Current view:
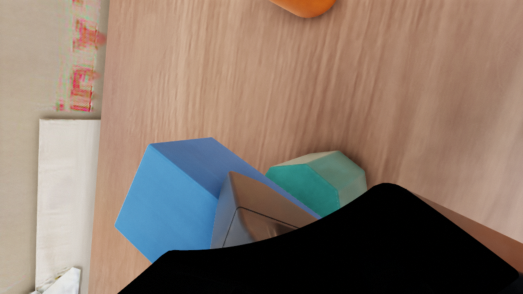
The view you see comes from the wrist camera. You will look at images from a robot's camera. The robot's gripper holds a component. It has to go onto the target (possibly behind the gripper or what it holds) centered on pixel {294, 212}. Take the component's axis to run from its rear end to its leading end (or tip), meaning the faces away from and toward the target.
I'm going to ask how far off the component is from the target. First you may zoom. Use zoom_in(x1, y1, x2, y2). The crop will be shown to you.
zoom_in(100, 34, 360, 294)
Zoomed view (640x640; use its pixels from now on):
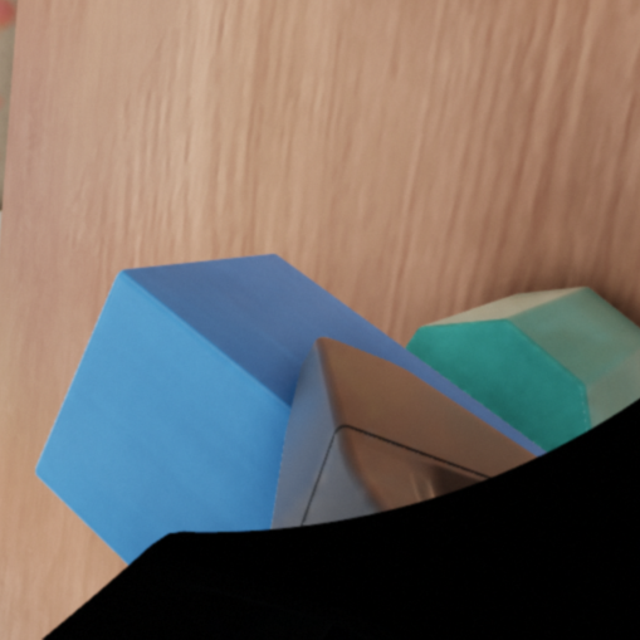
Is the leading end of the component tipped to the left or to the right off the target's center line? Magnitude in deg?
left, 3.0°
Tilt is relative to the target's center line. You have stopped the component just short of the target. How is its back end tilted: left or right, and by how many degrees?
Right, 3.0°
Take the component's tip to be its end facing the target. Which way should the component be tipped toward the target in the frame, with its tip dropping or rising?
rising
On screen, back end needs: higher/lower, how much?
Lower, 1.6°
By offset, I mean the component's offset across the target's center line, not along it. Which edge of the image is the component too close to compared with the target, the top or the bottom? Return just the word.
top
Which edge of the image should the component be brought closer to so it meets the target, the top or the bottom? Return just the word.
bottom
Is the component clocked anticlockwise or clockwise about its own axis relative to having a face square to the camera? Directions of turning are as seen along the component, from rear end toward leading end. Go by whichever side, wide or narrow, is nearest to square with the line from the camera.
anticlockwise
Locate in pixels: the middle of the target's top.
[477, 438]
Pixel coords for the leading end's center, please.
[397, 465]
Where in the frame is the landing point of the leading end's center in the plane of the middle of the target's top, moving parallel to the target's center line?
[466, 423]
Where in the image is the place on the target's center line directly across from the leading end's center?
[409, 483]
